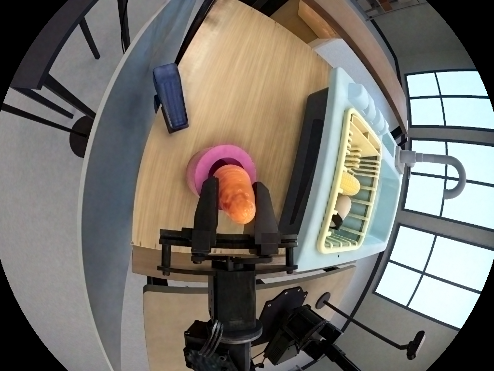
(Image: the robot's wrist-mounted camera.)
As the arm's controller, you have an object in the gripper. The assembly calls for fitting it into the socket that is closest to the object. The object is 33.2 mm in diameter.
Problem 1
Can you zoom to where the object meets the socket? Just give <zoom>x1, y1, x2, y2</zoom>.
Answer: <zoom>170, 110, 310, 250</zoom>
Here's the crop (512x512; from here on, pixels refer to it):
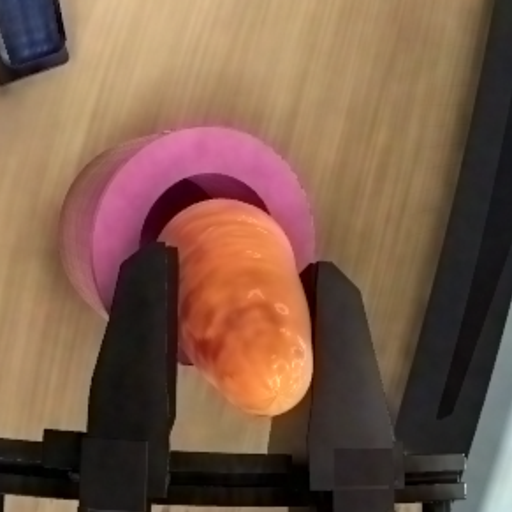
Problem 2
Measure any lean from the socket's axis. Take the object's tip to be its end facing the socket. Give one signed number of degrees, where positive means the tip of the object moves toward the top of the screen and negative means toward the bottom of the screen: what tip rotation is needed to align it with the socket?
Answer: -17
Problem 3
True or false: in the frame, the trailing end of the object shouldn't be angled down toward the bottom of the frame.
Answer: True
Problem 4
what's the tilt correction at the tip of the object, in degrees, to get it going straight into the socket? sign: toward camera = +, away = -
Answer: +9°
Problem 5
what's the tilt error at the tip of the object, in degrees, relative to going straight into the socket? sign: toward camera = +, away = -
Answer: -9°
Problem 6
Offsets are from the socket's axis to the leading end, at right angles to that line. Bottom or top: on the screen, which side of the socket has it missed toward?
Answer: bottom
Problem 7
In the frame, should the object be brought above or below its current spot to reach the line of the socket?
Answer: Above
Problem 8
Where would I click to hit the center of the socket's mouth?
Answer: (210, 247)
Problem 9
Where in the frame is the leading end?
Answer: (217, 262)
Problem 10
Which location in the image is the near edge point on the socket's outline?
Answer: (141, 228)
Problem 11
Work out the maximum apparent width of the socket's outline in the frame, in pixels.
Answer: 148 px
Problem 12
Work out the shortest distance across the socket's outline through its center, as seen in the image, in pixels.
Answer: 135 px
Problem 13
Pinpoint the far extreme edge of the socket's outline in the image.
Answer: (273, 264)
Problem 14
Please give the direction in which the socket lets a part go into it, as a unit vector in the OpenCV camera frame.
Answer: [-0.47, -0.13, 0.87]
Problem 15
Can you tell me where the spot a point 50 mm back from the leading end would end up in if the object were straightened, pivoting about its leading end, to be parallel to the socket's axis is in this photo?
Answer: (332, 296)
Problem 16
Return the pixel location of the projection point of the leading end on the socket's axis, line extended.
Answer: (219, 249)
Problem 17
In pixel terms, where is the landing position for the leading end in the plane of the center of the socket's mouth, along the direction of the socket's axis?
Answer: (208, 259)
